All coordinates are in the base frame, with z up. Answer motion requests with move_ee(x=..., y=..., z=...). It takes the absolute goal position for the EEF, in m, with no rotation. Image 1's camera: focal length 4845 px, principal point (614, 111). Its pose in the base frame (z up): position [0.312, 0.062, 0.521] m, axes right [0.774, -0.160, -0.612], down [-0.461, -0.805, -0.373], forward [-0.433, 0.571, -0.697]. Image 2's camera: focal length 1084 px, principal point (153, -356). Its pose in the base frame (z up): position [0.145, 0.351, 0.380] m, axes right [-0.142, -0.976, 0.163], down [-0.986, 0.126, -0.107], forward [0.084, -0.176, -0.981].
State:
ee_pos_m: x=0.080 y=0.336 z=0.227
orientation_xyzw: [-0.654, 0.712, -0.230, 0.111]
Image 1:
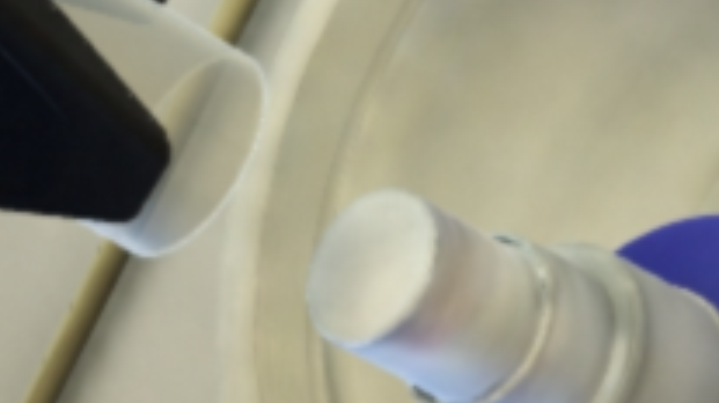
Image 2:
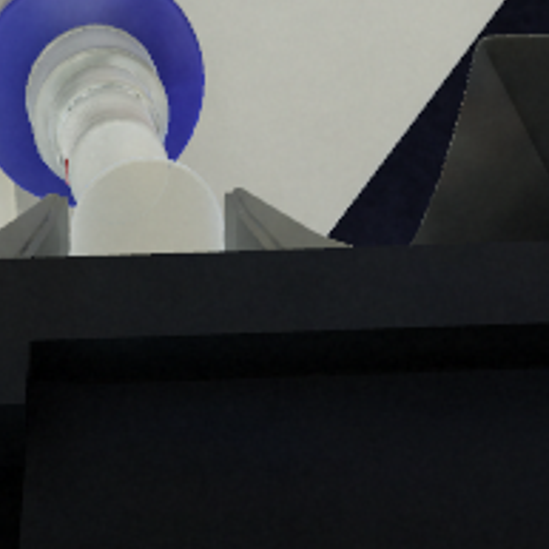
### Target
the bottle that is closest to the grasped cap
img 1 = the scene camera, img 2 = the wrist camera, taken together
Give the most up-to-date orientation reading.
[-0.654, 0.712, -0.230, 0.111]
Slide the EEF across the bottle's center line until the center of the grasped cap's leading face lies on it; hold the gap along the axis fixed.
move_ee(x=0.078, y=0.336, z=0.227)
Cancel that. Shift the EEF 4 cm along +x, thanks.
move_ee(x=0.120, y=0.336, z=0.227)
